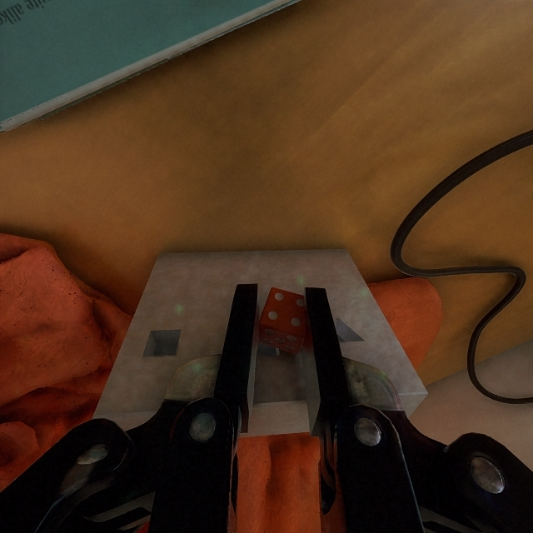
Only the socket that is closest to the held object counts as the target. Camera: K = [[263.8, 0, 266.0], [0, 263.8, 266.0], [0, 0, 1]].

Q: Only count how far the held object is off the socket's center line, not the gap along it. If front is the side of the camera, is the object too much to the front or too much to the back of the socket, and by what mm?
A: Too much to the front, 0.8 mm.
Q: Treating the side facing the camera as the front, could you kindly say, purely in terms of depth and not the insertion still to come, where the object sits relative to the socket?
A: In front of it
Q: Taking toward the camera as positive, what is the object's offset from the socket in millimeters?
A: 0.8 mm
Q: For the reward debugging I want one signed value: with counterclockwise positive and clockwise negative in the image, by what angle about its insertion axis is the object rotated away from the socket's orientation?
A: -21°
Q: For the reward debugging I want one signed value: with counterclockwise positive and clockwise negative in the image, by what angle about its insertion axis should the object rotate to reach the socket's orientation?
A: 21°
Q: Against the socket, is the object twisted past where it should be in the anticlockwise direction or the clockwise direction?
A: clockwise
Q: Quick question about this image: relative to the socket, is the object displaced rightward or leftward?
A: It's displaced rightward.
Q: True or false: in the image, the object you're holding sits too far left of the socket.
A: False
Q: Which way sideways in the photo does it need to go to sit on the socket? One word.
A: left
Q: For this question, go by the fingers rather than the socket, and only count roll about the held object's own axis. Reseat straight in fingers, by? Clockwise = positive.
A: -15°
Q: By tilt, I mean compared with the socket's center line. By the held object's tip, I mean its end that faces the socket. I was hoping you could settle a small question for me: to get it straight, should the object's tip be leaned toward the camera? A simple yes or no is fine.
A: Yes
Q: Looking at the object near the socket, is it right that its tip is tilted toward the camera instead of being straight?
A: No
